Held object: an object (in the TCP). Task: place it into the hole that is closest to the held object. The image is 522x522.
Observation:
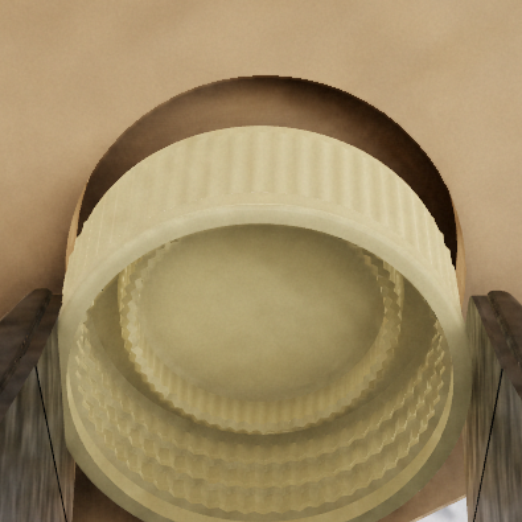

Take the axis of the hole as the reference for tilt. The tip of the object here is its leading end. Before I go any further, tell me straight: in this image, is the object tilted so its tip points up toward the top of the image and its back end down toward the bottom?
Yes
